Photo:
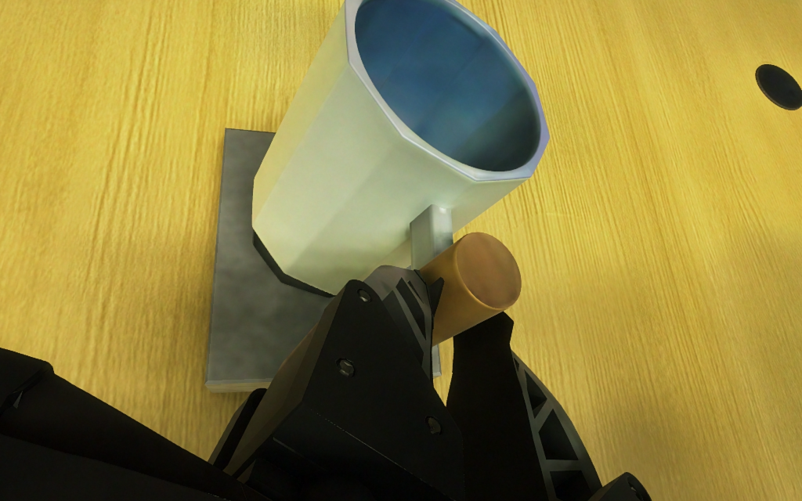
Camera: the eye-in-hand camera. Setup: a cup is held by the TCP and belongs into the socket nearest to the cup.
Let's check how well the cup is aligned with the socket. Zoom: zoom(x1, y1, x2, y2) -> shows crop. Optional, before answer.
zoom(140, 60, 580, 500)
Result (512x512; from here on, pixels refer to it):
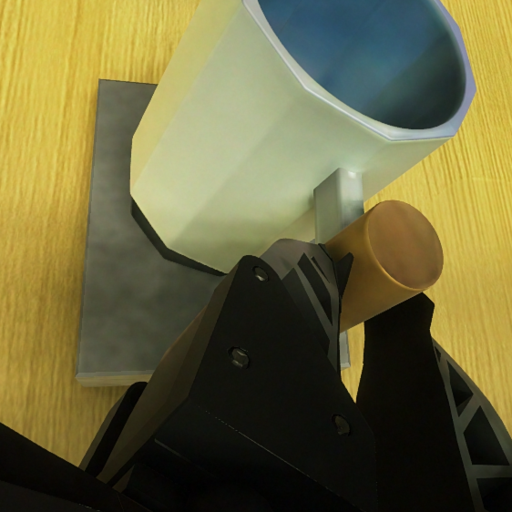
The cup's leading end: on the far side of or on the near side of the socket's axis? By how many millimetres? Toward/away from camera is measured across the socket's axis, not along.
13.7 mm to the near side
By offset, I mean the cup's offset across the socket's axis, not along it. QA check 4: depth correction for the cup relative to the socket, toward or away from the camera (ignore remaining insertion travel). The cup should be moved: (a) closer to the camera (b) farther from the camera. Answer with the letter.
b
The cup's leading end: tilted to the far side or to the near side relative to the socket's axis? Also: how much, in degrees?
8° to the near side
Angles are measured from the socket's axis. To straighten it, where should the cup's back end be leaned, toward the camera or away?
It should be leaned toward the camera.
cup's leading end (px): (223, 184)
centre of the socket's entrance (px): (219, 192)
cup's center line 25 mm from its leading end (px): (248, 154)
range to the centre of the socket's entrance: 27.9 cm
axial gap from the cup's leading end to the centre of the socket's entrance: 37.0 mm
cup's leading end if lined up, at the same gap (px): (229, 156)
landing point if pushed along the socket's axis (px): (213, 217)
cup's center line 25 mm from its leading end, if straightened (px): (231, 155)
